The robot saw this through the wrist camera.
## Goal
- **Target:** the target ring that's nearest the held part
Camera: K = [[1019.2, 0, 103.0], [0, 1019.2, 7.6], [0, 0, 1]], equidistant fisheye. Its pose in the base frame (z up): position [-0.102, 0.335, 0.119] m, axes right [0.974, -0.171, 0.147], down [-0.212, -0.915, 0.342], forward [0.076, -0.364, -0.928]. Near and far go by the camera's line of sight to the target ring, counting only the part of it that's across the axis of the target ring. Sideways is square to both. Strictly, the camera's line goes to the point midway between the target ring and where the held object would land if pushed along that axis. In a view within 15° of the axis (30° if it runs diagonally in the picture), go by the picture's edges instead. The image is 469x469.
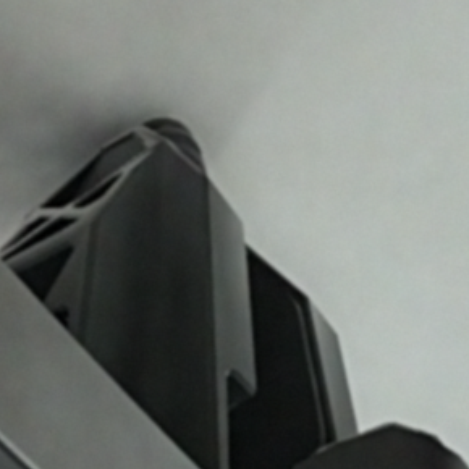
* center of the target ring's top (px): (167, 165)
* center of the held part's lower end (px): (170, 172)
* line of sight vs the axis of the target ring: 31°
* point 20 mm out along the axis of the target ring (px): (203, 249)
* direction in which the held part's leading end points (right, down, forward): [0.08, -0.41, 0.91]
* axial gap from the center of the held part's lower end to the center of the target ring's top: 2 mm
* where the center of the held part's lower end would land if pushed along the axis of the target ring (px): (167, 165)
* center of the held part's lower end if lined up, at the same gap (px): (170, 171)
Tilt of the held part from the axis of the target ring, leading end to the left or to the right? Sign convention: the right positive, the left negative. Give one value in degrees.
14
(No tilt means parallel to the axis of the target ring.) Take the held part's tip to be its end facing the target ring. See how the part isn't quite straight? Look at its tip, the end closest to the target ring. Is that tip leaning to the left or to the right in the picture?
Right
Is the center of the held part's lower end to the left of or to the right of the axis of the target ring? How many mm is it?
0 mm
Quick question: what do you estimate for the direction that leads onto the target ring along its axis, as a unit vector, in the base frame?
[0.00, 0.00, -1.00]
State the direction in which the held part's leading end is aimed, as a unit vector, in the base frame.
[0.24, 0.03, -0.97]
